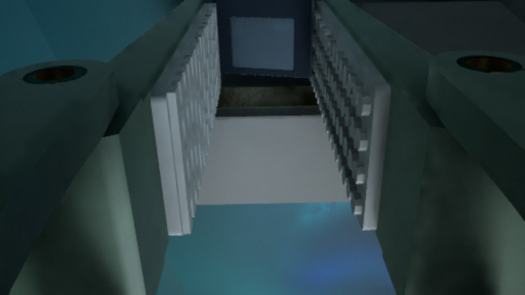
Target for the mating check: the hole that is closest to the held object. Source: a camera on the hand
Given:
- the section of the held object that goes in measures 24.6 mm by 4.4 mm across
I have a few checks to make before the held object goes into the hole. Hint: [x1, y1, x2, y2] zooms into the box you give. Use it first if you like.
[150, 0, 380, 230]
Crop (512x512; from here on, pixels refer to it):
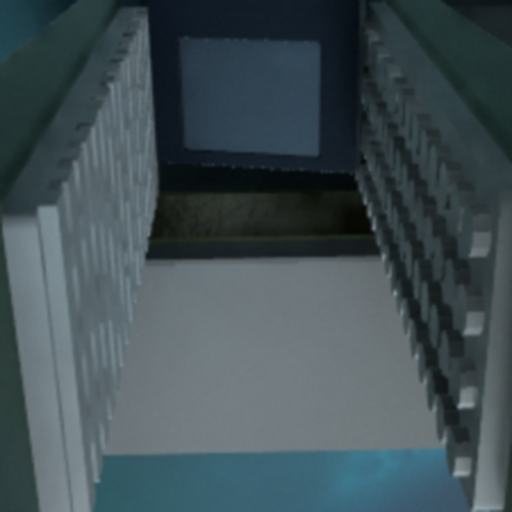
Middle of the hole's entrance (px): (261, 214)
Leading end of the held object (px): (255, 161)
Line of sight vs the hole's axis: 59°
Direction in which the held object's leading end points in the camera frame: [0.02, 0.90, 0.44]
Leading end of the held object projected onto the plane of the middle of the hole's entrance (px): (255, 215)
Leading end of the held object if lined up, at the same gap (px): (261, 160)

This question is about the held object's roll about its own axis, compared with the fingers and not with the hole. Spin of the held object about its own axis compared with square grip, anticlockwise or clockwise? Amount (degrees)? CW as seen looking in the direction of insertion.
Clockwise, 15°

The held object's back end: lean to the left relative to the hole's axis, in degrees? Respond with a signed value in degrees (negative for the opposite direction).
1

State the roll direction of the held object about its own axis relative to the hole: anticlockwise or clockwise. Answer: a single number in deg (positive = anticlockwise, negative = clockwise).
-15

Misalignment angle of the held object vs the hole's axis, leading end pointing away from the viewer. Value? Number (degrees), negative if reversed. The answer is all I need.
-11

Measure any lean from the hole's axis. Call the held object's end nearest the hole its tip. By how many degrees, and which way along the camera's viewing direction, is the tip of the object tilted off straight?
11° toward the camera

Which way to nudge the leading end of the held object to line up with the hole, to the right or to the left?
Right

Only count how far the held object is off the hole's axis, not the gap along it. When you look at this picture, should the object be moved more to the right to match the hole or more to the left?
right
